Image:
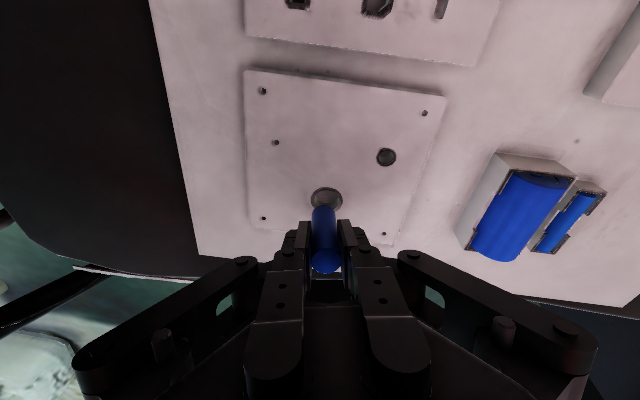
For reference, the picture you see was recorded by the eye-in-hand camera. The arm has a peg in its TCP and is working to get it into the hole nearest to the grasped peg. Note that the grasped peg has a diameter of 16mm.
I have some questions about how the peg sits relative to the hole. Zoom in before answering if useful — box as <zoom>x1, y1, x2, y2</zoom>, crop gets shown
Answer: <zoom>250, 180, 410, 340</zoom>
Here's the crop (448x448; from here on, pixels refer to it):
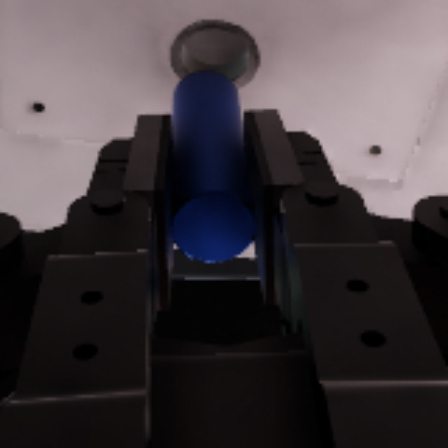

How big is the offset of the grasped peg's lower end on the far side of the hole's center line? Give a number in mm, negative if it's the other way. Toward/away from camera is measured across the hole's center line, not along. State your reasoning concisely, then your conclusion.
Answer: Leading end at (205, 99), hole at (214, 57)
Gap along the axis ≈ 10.7 mm
Pushed straight in, it lands at (207, 73)
Its miss has a component of 15.9 px away from the camera
Scale that way ≈ 3.27 px/mm
Offset = 15.9 / 3.27 = 4.9 mm
Answer: 4.9

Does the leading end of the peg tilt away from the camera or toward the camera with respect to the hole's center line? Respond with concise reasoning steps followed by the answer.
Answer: If it were straight, the peg would be seen about 38° from end-on
It's seen about 28° from end-on
Its back end leans 38 - 28 = 10° toward the camera, so its leading end points away from the camera
Answer: away

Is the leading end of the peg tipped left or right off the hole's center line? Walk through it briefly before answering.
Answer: Leading end at (205, 99)
30 mm back along its center line: (209, 169)
If it were straight, that would be at (198, 188)
The difference has a component of 9.9 px right
At about 4.87 px/mm, that's 9.9 / 4.87 = 2.0 mm
Its back end leans asin(2.0 / 30) = 4° that way, so its leading end points left
Answer: left
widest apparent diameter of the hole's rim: 68 px
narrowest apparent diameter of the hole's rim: 56 px
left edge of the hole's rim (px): (180, 55)
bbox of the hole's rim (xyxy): [180, 28, 249, 85]
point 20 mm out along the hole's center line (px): (211, 108)
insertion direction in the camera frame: [0.06, -0.57, 0.82]
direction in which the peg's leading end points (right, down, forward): [-0.02, -0.42, 0.91]
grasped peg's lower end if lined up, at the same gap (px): (213, 83)
